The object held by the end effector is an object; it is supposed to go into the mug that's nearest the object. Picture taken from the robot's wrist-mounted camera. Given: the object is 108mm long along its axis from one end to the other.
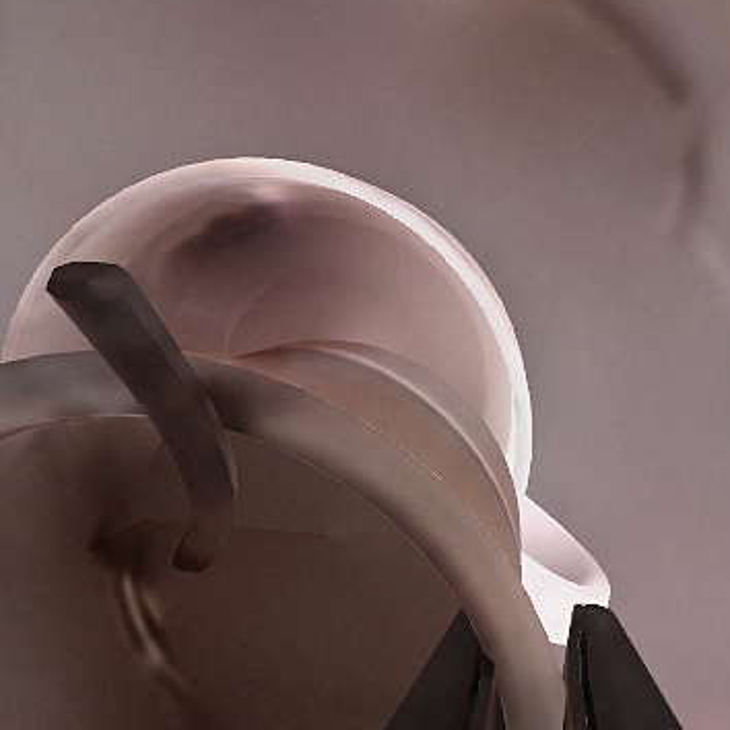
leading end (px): (328,530)
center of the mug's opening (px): (261,433)
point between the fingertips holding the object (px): (528,656)
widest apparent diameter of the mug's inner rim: 519 px
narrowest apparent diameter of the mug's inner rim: 486 px
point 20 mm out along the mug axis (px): (223,465)
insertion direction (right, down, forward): [0.03, -0.16, 0.99]
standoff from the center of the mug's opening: 5.5 mm
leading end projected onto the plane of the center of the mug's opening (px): (335,520)
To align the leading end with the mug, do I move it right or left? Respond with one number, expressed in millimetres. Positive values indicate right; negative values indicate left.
-13.5
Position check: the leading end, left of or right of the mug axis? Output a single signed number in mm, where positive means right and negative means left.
13.5
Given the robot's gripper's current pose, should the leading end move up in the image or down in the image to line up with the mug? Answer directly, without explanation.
up
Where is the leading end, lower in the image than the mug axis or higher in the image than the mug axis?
lower
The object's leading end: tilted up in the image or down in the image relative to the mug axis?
down
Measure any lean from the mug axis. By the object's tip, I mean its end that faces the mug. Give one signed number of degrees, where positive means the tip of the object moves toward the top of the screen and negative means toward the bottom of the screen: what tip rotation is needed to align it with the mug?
4
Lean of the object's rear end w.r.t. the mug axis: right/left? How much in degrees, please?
right, 1°
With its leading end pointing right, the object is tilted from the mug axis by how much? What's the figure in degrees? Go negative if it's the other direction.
-1
